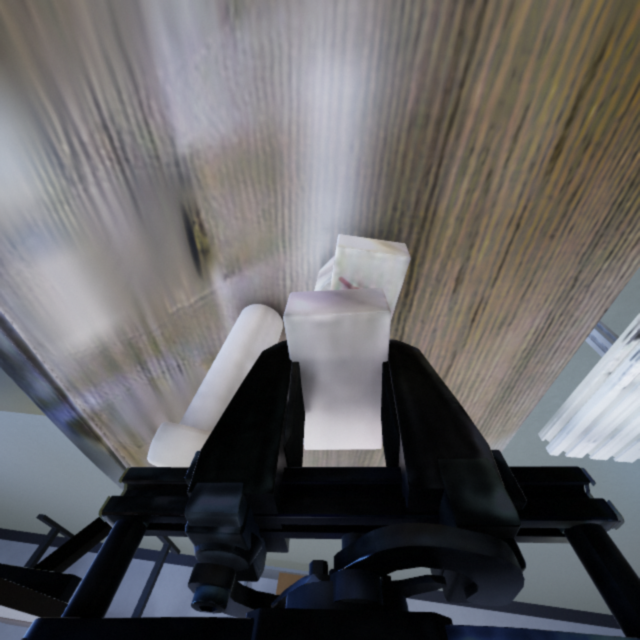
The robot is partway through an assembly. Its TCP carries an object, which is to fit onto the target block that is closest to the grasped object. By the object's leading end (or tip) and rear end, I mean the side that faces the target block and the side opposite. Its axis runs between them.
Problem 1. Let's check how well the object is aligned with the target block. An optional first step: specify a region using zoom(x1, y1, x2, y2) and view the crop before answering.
zoom(210, 170, 520, 480)
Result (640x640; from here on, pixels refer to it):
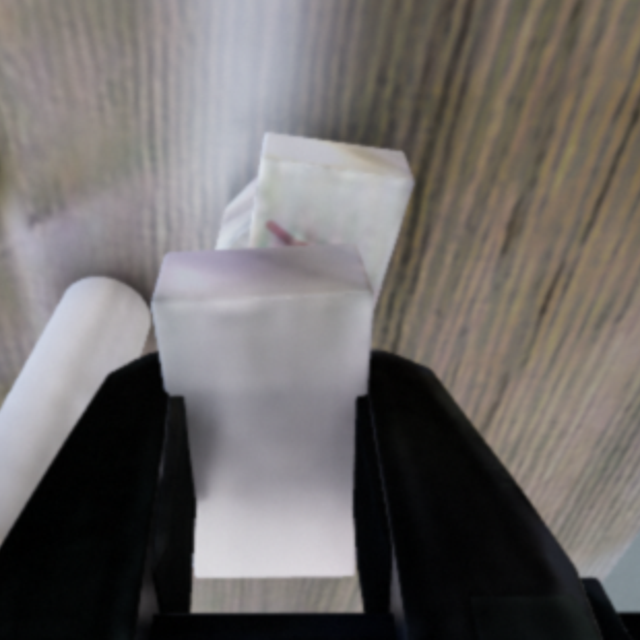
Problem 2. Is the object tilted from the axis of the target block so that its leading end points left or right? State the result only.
left
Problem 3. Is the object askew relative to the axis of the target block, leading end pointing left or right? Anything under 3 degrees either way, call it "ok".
left
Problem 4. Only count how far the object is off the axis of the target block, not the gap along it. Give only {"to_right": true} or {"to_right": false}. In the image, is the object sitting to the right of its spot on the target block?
{"to_right": false}
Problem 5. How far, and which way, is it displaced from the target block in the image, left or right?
8 mm left
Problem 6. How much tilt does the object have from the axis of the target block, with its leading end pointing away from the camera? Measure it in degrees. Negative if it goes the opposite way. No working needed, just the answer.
5
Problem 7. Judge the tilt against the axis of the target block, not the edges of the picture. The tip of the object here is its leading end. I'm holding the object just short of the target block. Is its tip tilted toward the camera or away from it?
Away from the camera.
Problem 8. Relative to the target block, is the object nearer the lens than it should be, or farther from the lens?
Farther
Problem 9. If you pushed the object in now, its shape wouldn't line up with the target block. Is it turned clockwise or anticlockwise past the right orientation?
It's turned anticlockwise past it.
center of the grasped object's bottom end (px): (266, 397)
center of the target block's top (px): (309, 299)
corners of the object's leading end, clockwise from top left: (164, 250), (357, 241), (344, 508), (201, 510)
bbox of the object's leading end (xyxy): [164, 241, 357, 510]
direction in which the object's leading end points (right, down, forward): [0.04, -0.52, 0.85]
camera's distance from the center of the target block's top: 12.6 cm
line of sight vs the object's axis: 40 degrees
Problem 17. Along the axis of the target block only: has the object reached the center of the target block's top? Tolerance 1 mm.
no
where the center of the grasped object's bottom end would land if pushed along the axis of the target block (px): (273, 301)
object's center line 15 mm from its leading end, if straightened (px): (262, 465)
